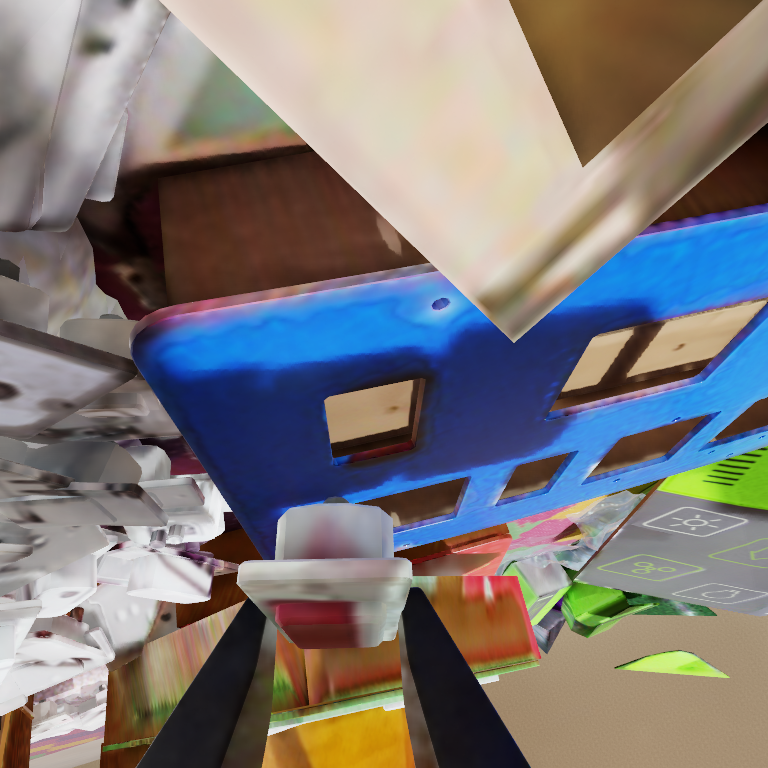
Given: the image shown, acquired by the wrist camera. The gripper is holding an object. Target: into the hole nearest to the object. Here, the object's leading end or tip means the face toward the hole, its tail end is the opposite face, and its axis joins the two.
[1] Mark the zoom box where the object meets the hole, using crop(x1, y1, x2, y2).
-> crop(160, 300, 550, 690)
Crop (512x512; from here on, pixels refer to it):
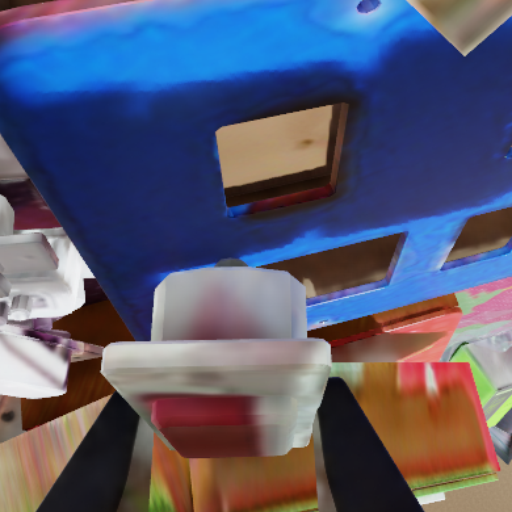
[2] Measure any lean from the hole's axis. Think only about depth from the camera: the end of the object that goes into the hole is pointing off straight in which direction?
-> Away from the camera
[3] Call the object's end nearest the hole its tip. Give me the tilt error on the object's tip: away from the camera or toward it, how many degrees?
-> Away from the camera, 2.1°
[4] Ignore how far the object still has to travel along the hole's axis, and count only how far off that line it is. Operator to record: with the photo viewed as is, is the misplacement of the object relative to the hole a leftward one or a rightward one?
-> Leftward
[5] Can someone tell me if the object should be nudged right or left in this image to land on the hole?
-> It should be nudged right.
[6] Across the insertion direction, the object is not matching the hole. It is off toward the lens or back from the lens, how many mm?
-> Toward the lens, 3 mm.
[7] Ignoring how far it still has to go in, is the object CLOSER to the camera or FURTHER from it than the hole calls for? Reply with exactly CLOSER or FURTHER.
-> CLOSER
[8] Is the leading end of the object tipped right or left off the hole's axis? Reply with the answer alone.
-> Right
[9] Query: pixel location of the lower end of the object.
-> (233, 279)
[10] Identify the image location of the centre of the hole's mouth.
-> (282, 165)
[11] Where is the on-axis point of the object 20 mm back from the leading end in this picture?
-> (231, 428)
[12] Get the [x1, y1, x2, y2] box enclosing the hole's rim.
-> [214, 100, 349, 218]
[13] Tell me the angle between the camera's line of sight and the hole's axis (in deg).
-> 64.1°
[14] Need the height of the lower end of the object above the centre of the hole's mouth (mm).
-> 18 mm
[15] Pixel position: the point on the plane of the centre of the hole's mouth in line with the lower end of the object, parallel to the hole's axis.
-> (210, 174)
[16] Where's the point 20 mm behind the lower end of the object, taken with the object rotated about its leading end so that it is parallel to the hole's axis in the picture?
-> (265, 423)
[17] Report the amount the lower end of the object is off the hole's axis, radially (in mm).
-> 12 mm
